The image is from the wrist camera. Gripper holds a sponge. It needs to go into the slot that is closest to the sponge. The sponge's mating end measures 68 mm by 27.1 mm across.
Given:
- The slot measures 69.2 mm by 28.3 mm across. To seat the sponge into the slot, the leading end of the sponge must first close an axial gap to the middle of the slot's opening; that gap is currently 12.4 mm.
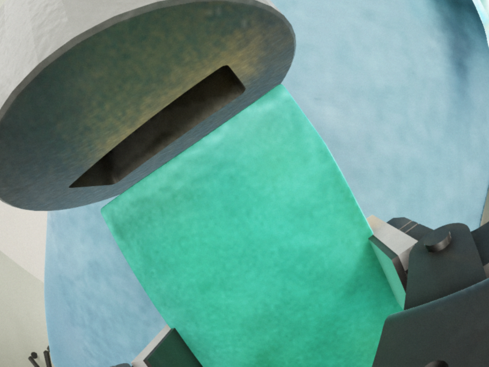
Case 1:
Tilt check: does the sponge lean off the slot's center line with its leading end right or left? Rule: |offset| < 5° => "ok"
ok
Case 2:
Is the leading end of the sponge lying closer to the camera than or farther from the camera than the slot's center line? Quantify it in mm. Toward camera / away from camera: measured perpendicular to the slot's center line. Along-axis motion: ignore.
closer, 5.2 mm
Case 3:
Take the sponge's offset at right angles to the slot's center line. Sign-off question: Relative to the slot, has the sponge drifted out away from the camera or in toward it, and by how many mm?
In toward the camera, 5.2 mm
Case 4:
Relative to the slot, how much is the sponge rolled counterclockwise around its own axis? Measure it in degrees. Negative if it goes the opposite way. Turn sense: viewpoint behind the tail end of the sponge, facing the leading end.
-1
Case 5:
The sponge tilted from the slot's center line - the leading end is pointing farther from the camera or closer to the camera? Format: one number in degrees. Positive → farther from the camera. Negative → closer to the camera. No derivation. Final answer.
-1
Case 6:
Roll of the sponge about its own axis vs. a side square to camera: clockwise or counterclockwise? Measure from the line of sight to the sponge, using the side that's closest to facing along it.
counterclockwise
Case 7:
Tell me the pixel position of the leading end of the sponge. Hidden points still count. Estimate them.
(193, 151)
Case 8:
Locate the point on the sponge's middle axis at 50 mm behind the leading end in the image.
(274, 287)
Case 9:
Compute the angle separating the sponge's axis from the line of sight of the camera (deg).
76°
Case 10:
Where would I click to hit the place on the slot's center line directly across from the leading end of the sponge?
(171, 168)
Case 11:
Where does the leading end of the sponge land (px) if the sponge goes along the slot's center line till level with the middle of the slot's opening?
(176, 119)
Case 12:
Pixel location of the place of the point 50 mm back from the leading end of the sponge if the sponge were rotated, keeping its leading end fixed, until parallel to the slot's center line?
(273, 288)
